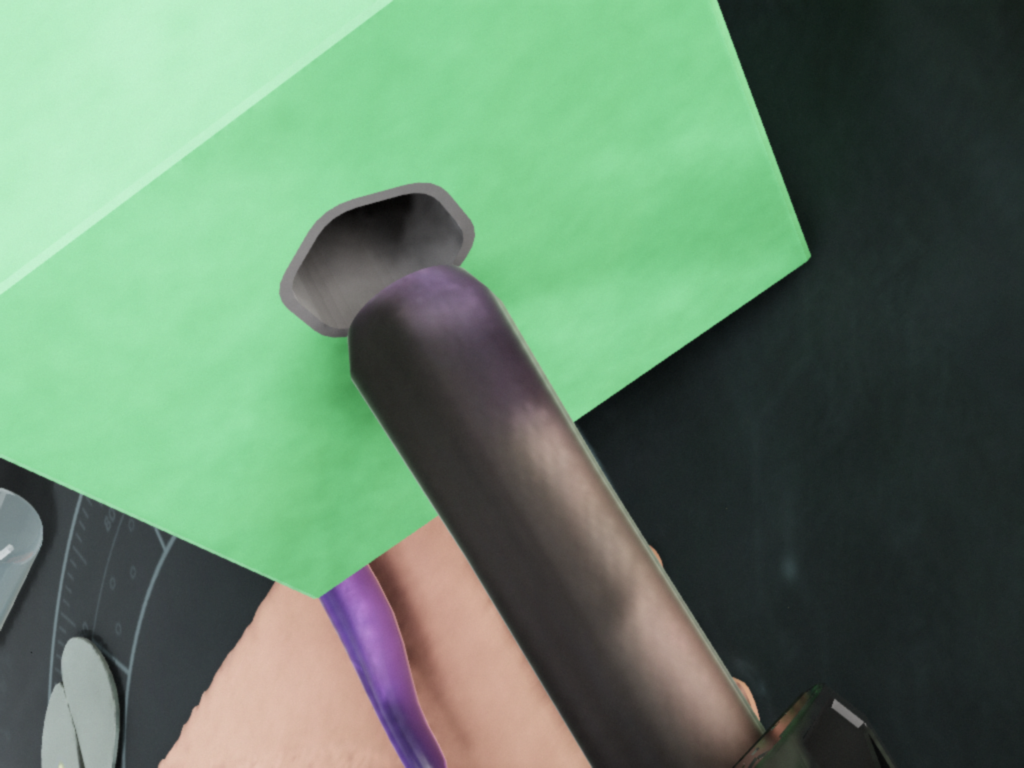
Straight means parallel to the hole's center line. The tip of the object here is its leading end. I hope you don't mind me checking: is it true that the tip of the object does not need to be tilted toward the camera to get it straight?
Yes
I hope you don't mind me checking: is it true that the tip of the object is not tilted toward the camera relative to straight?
No
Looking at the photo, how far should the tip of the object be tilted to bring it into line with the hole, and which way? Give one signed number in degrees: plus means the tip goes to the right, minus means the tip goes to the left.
2°
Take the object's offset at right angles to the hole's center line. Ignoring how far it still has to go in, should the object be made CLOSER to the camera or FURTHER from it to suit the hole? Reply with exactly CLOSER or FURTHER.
CLOSER
